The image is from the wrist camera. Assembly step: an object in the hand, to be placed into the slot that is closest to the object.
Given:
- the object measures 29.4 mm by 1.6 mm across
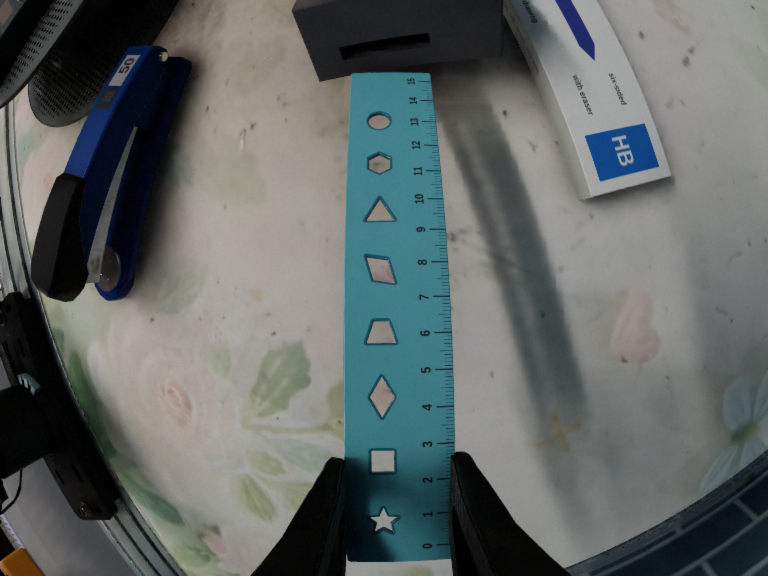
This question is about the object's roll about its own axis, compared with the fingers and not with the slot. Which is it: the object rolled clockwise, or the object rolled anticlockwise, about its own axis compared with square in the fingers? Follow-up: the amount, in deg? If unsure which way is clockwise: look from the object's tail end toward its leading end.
clockwise, 1 degree
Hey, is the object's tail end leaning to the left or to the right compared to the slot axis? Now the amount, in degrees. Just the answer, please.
left, 1 degree
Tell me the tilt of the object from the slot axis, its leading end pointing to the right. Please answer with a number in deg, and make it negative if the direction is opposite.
1
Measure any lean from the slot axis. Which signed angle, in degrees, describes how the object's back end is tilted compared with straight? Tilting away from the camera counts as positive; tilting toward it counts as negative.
+10°
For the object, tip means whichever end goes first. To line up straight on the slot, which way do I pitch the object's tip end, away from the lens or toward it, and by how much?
Away from the lens, 10°
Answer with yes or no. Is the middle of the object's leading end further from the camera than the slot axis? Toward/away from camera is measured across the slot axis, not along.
yes
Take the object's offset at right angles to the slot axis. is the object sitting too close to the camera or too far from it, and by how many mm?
too far from the camera, 8 mm
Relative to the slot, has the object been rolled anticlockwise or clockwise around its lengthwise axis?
clockwise
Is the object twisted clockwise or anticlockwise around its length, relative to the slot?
clockwise
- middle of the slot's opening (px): (384, 46)
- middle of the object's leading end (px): (390, 73)
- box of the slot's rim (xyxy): [338, 32, 431, 60]
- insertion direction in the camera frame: [-0.01, -0.91, 0.42]
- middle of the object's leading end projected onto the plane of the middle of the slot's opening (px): (390, 63)
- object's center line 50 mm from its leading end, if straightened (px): (395, 167)
